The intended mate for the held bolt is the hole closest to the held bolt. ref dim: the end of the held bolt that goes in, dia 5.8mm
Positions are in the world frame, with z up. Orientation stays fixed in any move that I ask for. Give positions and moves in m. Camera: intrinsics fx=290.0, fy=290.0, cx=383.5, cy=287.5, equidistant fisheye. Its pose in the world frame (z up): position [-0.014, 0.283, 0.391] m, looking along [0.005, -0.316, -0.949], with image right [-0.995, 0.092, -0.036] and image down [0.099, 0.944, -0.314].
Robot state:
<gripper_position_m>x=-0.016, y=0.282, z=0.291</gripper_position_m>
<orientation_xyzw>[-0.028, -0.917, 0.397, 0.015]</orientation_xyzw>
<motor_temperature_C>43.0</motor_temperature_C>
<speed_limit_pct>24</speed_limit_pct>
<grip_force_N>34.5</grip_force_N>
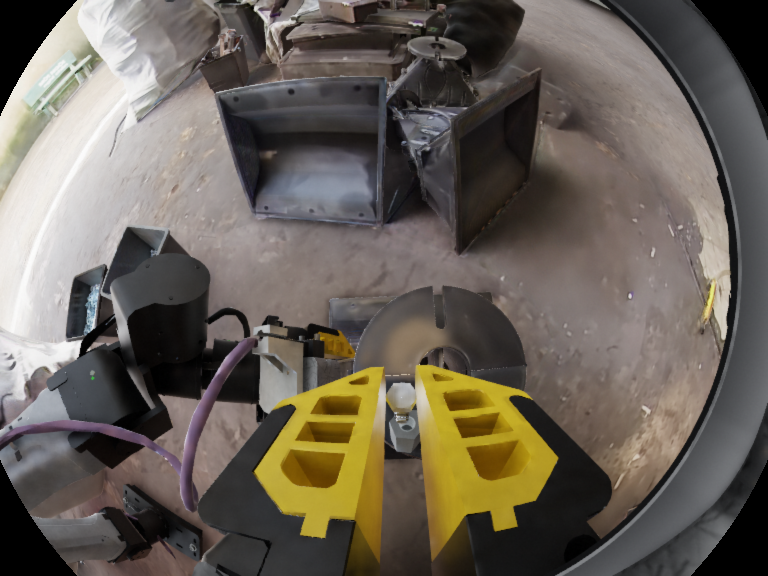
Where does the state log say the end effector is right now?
x=-0.016, y=0.282, z=0.291
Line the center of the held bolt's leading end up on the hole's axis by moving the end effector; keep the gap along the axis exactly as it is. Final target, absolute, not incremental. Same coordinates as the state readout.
x=-0.019, y=0.280, z=0.290
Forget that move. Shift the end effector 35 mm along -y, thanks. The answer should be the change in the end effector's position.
x=0.000, y=-0.035, z=0.000
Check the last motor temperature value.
43.0 C
